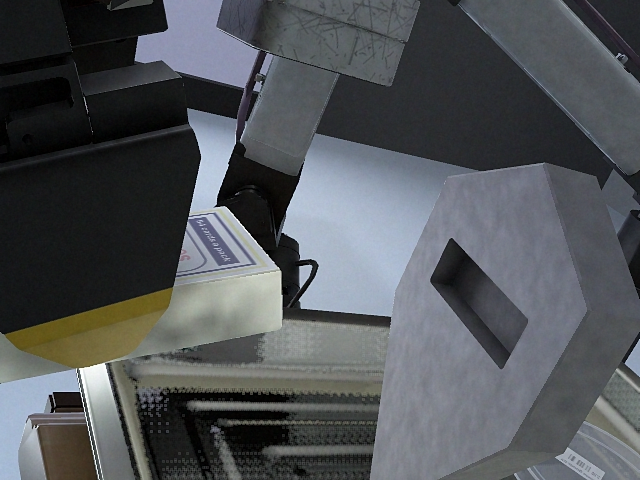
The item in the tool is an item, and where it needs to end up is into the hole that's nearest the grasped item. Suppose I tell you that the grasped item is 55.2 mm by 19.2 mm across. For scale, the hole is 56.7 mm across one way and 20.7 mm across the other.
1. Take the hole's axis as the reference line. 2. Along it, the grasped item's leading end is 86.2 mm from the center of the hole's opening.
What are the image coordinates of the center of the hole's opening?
[474, 298]

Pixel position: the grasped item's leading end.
[253, 262]

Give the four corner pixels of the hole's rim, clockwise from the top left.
[450, 236], [529, 320], [501, 371], [429, 281]

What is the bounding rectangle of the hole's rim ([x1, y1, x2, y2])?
[429, 236, 529, 371]

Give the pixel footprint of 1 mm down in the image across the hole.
2.8

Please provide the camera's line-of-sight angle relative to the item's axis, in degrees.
74

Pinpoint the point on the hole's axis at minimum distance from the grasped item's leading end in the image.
[252, 262]

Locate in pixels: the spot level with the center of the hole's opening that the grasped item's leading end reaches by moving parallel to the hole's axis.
[474, 298]

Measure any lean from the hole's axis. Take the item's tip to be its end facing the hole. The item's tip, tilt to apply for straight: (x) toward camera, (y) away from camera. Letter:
y

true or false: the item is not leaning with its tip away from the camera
true

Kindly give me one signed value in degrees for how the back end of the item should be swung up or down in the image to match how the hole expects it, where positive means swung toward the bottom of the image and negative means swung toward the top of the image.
-18°

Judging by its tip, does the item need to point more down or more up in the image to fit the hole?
down

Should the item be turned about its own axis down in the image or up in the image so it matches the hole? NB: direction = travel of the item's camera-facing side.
down

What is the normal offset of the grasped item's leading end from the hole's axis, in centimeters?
0.02
